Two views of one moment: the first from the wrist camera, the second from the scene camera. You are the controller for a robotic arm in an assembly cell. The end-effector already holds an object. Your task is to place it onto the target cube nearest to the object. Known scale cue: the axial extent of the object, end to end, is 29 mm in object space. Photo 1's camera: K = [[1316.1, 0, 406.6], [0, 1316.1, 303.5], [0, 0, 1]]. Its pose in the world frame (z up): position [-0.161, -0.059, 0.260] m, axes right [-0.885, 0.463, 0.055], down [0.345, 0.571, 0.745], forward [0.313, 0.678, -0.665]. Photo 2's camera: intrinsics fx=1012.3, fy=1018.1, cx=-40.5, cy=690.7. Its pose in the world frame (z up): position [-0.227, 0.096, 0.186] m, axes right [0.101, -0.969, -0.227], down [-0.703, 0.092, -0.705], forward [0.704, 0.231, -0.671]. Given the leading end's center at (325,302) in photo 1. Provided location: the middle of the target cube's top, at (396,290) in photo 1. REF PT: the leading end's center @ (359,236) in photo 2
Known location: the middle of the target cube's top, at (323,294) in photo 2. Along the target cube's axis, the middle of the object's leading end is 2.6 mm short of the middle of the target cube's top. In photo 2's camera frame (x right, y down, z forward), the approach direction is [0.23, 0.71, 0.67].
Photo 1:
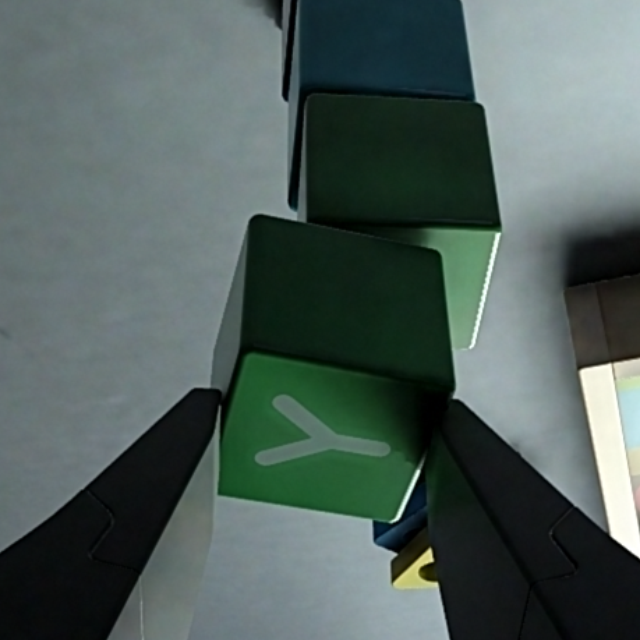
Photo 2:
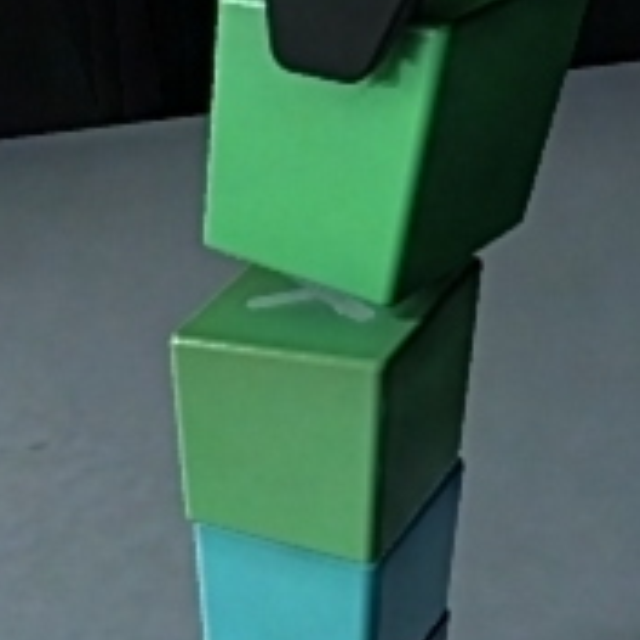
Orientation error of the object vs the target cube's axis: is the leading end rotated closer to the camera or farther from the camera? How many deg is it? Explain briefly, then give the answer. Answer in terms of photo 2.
If it were straight, the object would be seen about 67° from end-on
It's seen about 66° from end-on
Its back end leans 67 - 66 = 1° closer to the camera, so its leading end points farther from the camera
Answer: 1° farther

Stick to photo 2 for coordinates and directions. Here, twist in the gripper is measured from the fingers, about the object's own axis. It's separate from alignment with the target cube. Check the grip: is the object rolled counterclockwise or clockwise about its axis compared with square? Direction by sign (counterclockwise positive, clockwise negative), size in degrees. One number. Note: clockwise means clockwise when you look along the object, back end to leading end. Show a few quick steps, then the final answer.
Across its leading end, its midline runs from (268,208) to (462,267)
Square in the fingers, that would run from (256,216) to (472,258)
So it's rolled about 11° clockwise
Answer: -11

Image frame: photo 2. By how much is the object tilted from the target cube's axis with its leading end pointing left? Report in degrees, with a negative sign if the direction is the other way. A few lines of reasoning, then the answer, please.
Leading end at (359,236)
20 mm back along its center line: (389,63)
If it were straight, that would be at (365,64)
The difference has a component of 24.3 px right
At about 9.37 px/mm, that's 24.3 / 9.37 = 2.6 mm
Its back end leans asin(2.6 / 20) = 7° that way, so its leading end points left
Answer: 7

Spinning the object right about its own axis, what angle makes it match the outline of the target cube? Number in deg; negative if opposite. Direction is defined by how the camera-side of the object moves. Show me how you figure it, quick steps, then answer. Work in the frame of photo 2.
Across its leading end, its midline runs from (268,208) to (462,267)
Matched to the target cube, that would run from (257,216) to (472,258)
So it's rolled about 10° left
Answer: 10

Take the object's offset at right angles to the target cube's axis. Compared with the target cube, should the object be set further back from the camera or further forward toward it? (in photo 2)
Further forward

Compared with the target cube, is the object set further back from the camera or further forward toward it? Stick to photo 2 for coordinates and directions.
Further back

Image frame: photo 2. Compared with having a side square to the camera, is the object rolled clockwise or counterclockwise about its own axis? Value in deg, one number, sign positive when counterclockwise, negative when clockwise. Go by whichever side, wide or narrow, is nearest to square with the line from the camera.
-31

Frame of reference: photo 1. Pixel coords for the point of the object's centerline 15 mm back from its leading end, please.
(325,370)

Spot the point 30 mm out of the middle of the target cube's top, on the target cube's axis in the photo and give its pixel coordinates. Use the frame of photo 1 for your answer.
(407,449)

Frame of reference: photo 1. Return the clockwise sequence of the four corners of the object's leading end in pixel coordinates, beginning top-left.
(250,207), (445,247), (391,386), (211,354)

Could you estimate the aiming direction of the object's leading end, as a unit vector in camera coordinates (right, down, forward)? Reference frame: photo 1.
[-0.05, -0.65, 0.76]

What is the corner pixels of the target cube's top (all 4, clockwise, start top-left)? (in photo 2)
(162,336), (273,237), (489,250), (387,365)

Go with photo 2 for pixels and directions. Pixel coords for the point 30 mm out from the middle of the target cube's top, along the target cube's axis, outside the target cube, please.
(327,22)

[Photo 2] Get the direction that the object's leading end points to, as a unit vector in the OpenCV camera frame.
[0.11, 0.67, 0.73]

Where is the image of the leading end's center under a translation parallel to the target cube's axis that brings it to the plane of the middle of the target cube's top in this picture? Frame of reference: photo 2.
(358,255)

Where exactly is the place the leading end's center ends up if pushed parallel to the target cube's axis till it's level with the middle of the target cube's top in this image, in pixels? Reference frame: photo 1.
(325,290)

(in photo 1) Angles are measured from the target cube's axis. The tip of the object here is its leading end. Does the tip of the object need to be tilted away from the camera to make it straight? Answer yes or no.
no
